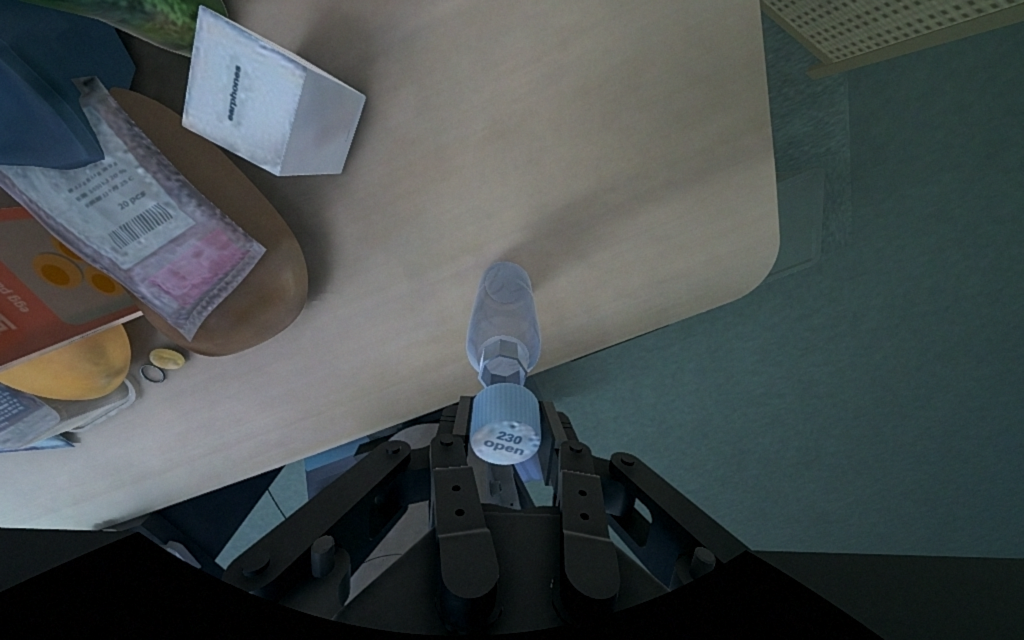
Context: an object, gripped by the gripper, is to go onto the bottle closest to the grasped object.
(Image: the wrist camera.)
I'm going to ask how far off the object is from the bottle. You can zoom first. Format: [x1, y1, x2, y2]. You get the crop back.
[440, 320, 570, 450]
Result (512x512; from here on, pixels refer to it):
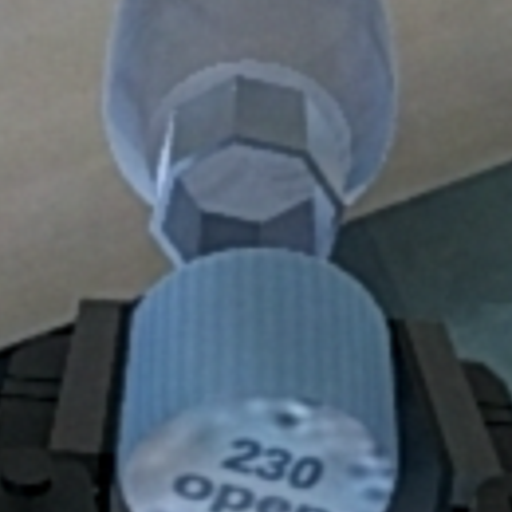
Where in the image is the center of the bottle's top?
(247, 219)
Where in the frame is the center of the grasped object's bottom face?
(257, 342)
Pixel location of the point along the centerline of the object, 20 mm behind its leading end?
(258, 470)
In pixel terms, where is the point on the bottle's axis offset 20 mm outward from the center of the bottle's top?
(245, 303)
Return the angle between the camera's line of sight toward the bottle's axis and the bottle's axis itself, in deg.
33.3°
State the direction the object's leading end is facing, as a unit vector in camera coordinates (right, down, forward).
[-0.02, -0.54, 0.84]
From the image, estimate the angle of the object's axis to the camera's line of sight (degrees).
46.6°
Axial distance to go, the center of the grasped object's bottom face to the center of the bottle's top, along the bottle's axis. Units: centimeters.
2.51 cm
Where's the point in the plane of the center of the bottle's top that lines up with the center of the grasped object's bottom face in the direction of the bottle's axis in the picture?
(258, 232)
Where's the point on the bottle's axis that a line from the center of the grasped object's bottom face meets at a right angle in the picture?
(245, 328)
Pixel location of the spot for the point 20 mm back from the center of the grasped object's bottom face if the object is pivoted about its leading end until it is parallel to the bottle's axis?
(256, 452)
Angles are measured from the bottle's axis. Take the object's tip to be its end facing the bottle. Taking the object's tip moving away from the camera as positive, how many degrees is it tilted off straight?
-8.3°
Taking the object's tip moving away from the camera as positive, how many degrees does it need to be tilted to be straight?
8.3°
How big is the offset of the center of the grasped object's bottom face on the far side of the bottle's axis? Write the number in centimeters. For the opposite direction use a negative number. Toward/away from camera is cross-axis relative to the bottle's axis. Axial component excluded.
+0.22
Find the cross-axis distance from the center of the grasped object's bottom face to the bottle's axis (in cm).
0.28 cm
